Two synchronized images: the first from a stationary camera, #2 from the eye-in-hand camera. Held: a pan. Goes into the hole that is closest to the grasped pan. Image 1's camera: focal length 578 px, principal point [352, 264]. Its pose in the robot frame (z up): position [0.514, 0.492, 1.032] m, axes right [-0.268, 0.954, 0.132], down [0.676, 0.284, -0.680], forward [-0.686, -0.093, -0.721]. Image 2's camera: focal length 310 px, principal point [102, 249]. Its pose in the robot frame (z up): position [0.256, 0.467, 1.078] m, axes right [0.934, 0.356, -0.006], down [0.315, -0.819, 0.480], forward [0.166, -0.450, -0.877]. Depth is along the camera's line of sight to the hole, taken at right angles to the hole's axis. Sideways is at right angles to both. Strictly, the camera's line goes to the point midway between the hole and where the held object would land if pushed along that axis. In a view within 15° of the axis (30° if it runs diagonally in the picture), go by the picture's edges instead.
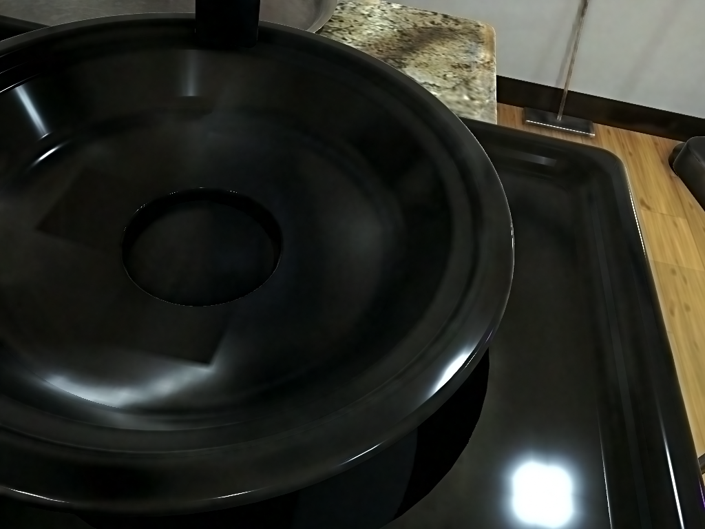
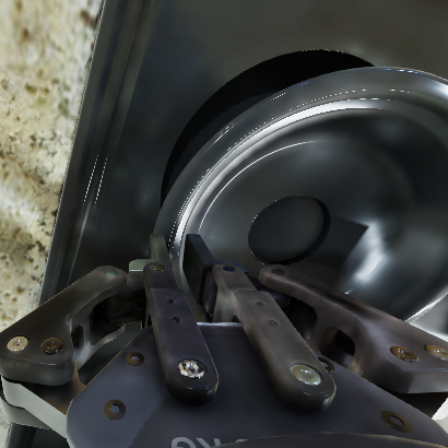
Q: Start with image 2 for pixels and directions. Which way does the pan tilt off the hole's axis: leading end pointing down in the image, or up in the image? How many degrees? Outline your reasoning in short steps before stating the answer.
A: Leading end at [284, 229]
30 mm back along its center line: [312, 251]
If it were straight, that would be at [311, 251]
The difference has a component of 1.3 px up in the image
At about 1.93 px/mm, that's 1.3 / 1.93 = 0.7 mm
Its rear end leans asin(0.7 / 30) = 1° that way, so its leading end points down in the image
Answer: 1° down
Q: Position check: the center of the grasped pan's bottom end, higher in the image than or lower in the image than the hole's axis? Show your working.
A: Leading end at [284, 229], hole at [278, 190]
Gap along the axis ≈ 26.1 mm
Pushed straight in, it lands at [266, 214]
Its miss has a component of 26.4 px down in the image
Scale that way ≈ 1.55 px/mm
Offset = 26.4 / 1.55 = 17.0 mm
Answer: lower
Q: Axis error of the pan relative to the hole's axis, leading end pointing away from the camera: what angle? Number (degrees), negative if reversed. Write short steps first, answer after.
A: If it were straight, the pan would be seen about 38° from end-on
It's seen about 39° from end-on
Its rear end leans 39 - 38 = 1° away from the camera, so its leading end points towards the camera
Answer: -1
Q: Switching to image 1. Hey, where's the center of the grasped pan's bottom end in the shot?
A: [204, 251]
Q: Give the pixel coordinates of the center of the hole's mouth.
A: [259, 312]
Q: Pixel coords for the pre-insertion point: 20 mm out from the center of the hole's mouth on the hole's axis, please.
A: [259, 274]
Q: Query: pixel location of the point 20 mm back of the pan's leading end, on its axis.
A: [201, 206]
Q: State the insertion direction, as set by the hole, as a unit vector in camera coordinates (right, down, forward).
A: [-0.13, 0.68, 0.72]
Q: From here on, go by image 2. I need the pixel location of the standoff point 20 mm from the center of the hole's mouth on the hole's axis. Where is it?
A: [293, 200]
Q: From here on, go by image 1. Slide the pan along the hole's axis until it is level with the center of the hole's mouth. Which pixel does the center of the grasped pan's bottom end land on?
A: [208, 303]
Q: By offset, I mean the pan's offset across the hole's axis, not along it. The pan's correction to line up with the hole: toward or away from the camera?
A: Toward
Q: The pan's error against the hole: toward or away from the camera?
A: Away
